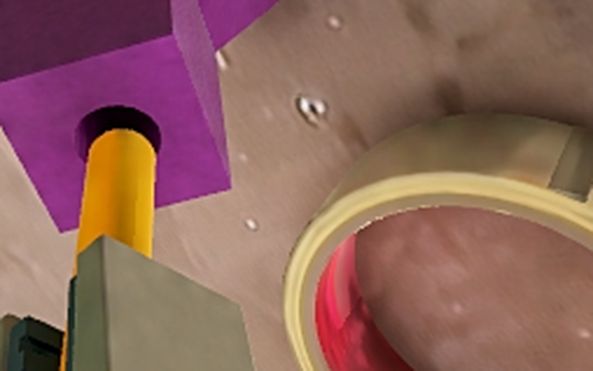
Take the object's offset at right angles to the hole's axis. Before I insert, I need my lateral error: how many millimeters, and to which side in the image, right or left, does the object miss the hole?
0.8 mm, right

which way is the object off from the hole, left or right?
right

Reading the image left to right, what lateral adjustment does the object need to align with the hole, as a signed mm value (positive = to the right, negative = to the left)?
-0.8 mm

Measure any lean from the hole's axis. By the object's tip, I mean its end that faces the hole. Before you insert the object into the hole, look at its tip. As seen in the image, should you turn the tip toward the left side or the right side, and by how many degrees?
The left side, 3 degrees

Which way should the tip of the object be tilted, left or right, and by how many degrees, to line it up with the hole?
Left, 3 degrees

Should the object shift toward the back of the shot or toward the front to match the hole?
Toward the back

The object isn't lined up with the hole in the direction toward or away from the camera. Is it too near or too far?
Too near

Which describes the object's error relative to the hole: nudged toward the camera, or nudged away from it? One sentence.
It's nudged toward the camera.
